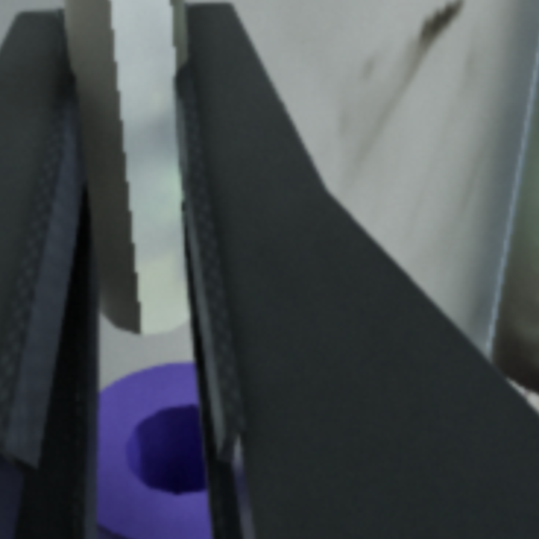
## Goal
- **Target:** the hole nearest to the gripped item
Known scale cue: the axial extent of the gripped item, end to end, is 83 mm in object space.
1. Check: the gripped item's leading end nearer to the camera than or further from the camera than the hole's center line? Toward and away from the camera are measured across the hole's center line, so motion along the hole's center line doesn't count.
further
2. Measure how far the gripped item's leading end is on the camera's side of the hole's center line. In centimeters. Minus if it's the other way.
-0.3
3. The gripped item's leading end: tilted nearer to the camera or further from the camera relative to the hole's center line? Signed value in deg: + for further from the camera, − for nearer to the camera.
8
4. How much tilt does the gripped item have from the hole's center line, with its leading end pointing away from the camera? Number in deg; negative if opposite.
8
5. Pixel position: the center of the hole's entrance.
[184, 448]
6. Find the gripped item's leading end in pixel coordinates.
[149, 293]
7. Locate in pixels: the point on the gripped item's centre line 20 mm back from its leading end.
[134, 126]
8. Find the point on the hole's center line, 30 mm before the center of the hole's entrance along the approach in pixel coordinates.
[165, 183]
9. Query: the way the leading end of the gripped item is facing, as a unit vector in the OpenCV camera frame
[0.03, 0.78, 0.63]
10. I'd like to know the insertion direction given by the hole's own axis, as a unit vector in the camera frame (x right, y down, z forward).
[0.04, 0.86, 0.51]
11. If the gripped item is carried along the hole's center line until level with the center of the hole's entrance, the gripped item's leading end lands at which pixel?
[161, 430]
